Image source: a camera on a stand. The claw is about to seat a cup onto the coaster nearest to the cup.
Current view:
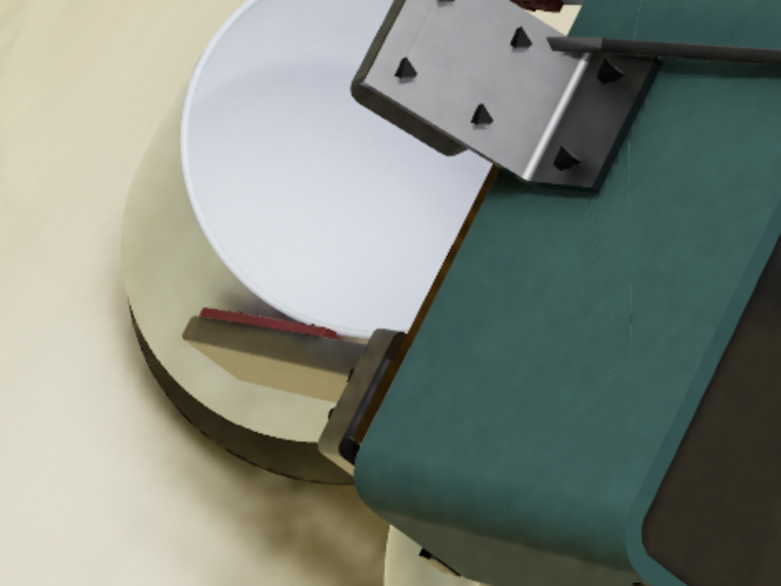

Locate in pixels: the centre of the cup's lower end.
(315, 250)
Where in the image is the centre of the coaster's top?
(347, 267)
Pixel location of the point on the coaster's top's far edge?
(335, 58)
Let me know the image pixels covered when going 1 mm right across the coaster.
4.4
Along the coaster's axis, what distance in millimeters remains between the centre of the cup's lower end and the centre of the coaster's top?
27.3 mm
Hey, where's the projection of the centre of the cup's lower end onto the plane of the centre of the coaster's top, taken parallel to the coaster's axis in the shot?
(318, 287)
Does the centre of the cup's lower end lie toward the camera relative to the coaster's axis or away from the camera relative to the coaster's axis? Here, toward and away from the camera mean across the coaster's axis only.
toward
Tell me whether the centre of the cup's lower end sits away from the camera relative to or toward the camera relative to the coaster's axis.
toward
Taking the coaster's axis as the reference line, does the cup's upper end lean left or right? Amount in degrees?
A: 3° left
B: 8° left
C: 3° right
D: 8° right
D
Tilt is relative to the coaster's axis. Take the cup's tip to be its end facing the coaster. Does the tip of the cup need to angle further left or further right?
Further right
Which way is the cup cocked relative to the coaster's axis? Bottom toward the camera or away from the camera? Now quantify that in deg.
away, 6°
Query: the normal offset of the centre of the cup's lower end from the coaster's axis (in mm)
8.1 mm
